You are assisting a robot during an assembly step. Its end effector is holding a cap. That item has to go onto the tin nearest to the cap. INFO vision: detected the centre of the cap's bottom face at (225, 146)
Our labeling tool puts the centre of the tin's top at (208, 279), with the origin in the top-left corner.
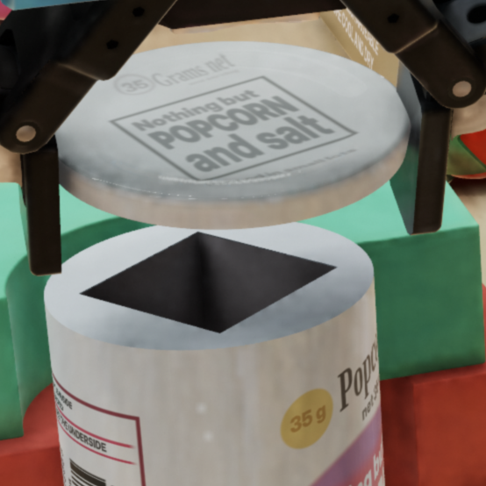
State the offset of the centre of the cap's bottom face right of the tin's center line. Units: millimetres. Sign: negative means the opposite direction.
6.3

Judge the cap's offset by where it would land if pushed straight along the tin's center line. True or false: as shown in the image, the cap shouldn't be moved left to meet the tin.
False

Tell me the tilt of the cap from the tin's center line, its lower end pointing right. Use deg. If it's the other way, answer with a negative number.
-3

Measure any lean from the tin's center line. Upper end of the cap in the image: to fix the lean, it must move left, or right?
left

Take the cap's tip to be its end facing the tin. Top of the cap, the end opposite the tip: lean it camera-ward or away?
Away

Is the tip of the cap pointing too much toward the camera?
No

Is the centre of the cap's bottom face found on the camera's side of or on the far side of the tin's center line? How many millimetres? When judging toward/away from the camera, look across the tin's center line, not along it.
11.3 mm to the camera's side

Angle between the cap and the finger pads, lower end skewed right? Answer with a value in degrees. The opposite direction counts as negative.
0
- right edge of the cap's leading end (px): (407, 138)
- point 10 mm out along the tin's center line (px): (204, 238)
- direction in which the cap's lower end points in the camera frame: [0.03, 0.86, 0.51]
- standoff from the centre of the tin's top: 35.8 mm
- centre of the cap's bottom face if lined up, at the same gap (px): (195, 130)
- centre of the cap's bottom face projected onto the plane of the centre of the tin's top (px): (238, 297)
